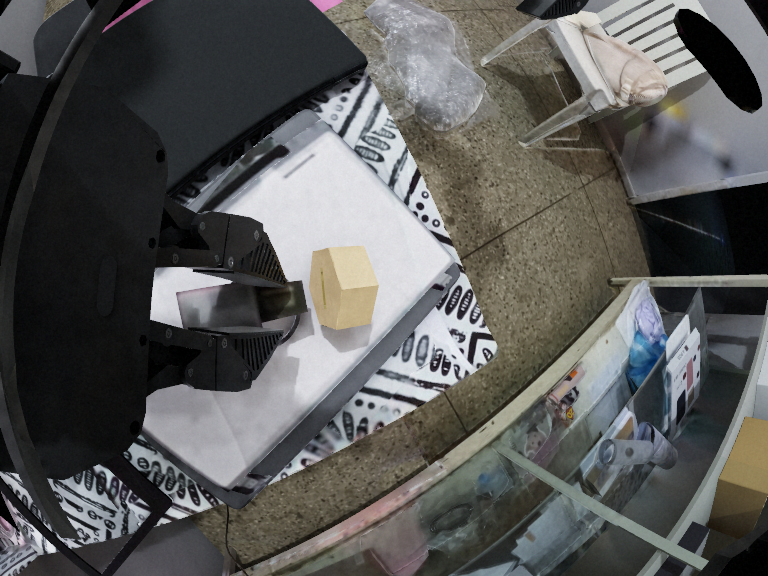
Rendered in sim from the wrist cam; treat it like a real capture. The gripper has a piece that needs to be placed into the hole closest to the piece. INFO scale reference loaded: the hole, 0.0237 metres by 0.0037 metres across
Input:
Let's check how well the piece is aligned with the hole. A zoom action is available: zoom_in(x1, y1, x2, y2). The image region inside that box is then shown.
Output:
zoom_in(170, 210, 350, 390)
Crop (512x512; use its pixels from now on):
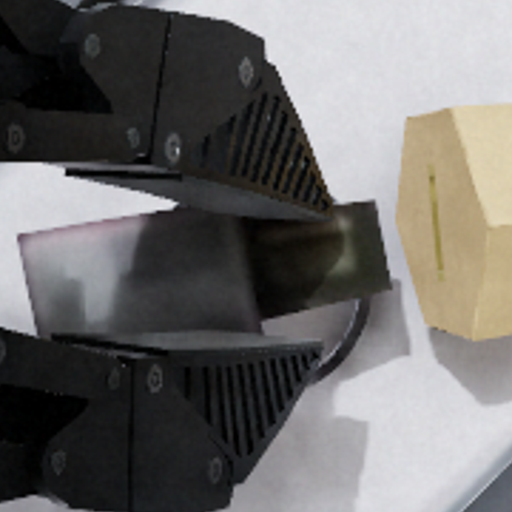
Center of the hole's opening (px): [435, 223]
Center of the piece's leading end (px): [384, 244]
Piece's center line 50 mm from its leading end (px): [187, 282]
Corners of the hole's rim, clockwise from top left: [428, 175], [434, 175], [443, 271], [437, 270]
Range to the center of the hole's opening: 23.7 cm
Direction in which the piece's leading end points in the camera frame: [0.77, -0.16, 0.62]
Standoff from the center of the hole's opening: 13.5 mm
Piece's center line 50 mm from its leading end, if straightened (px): [181, 269]
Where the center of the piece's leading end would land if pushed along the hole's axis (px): [435, 237]
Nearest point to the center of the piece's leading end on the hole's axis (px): [384, 229]

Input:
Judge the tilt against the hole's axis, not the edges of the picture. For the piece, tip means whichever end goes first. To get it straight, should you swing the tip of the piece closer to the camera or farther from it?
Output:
closer

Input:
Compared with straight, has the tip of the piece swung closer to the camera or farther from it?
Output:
farther

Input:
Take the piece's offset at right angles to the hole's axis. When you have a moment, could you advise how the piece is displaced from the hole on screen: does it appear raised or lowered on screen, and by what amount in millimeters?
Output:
Lowered, 3.5 mm

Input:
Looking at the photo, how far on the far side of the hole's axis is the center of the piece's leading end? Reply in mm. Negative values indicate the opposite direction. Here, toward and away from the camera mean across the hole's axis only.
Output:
1.7

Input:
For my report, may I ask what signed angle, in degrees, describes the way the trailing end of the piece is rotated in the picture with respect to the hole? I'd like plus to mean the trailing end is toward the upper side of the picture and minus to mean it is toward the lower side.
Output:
-3°

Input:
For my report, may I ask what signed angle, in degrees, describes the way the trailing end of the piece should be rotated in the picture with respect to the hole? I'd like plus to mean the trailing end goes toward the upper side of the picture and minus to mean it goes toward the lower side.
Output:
+3°
